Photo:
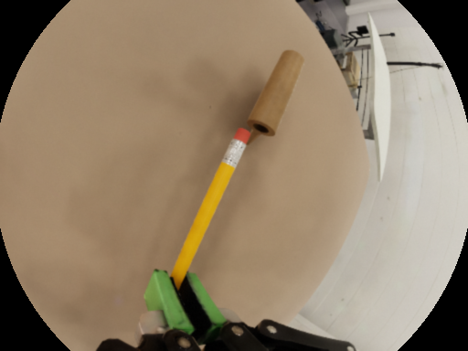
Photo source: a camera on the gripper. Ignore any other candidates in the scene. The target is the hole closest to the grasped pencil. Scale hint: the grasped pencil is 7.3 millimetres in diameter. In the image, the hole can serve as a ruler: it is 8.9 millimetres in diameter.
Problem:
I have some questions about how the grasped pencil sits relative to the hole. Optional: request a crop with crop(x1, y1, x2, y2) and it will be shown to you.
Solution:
crop(180, 90, 280, 190)
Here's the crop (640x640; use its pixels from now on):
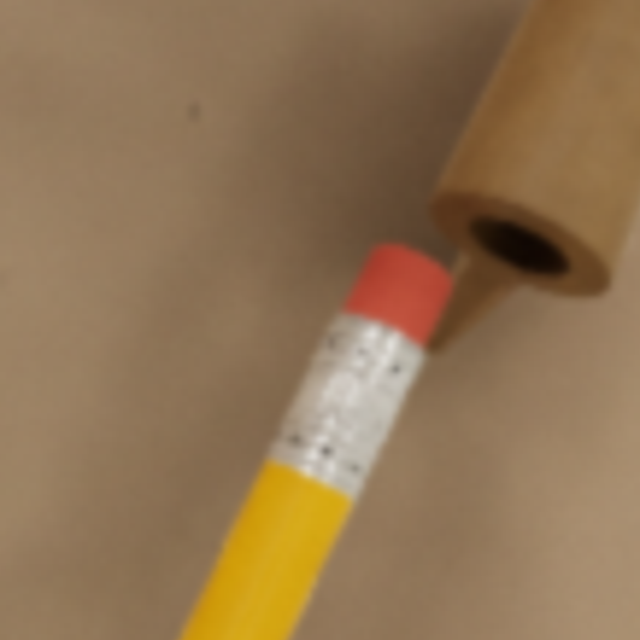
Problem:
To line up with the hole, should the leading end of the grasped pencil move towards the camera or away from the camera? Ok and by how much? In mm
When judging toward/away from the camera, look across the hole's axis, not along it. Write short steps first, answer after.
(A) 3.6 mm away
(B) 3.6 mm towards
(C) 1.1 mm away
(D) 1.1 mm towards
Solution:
Leading end at (414,264), hole at (518,247)
Gap along the axis ≈ 6.3 mm
Pushed straight in, it lands at (448,195)
Its miss has a component of 16.9 px towards the camera
Scale that way ≈ 4.69 px/mm
Offset = 16.9 / 4.69 = 3.6 mm
So: A
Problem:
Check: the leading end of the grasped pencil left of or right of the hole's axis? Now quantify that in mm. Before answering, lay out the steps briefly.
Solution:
Leading end at (414,264), hole at (518,247)
Gap along the axis ≈ 6.3 mm
Pushed straight in, it lands at (448,195)
Its miss has a component of 85.7 px left
Scale that way ≈ 12.82 px/mm
Offset = 85.7 / 12.82 = 6.7 mm
So: Left, 6.7 mm
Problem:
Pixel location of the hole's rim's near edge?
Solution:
(530,229)
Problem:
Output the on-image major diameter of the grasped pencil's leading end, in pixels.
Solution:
88 px
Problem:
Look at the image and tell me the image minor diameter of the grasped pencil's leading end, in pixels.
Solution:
28 px
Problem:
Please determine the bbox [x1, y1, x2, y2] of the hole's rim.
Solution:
[467, 216, 570, 276]
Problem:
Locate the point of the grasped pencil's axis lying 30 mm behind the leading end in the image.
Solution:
(240,626)
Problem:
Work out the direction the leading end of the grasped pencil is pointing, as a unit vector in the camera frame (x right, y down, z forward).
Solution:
[0.42, -0.90, 0.06]
